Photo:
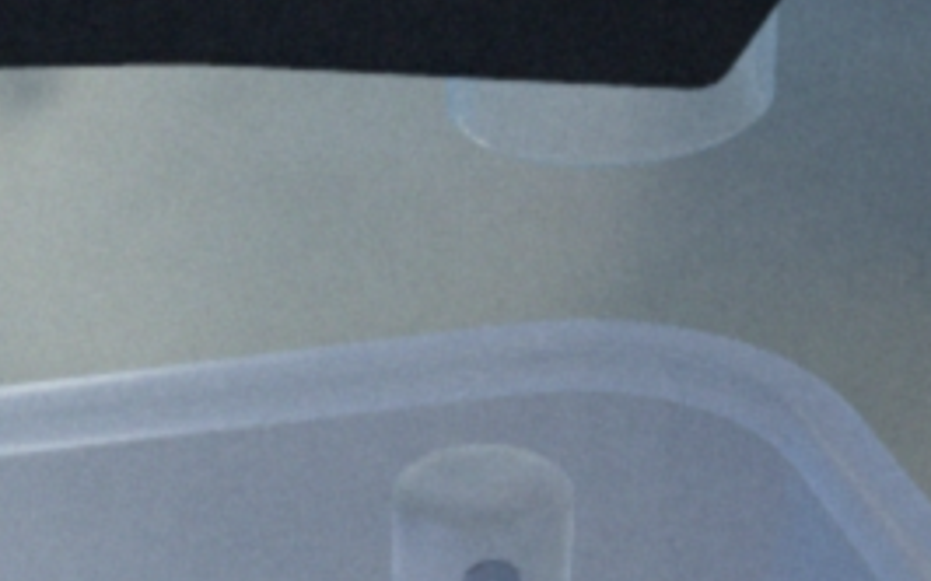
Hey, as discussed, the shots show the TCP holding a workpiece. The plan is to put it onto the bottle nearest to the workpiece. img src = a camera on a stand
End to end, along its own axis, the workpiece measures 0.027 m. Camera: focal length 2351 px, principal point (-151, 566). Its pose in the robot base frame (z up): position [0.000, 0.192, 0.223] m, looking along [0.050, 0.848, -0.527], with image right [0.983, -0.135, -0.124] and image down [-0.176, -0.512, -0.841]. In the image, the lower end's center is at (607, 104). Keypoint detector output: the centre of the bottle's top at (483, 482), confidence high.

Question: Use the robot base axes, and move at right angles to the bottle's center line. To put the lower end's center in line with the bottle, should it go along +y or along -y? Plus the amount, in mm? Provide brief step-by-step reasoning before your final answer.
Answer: Move right ≈ -7.8 mm, along [0.92, -0.38, 0.00]
Move farther from the camera ≈ -0.5 mm, along [0.38, 0.92, 0.00]
y: -7.8 × -0.38 + -0.5 × 0.92 = 2.5 mm
Answer: +y, 2.5 mm
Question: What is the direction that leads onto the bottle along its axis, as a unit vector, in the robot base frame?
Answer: [0.00, 0.00, -1.00]
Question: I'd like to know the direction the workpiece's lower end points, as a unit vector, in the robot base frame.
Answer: [0.04, 0.01, -1.00]
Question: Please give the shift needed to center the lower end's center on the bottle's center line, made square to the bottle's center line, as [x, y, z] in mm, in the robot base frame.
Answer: [-7.4, 2.5, 0.0]
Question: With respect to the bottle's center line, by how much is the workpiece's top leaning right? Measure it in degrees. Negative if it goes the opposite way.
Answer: -2
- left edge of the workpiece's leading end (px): (448, 113)
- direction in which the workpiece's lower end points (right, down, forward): [0.17, 0.83, 0.53]
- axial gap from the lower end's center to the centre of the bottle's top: 30.6 mm
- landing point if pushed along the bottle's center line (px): (589, 481)
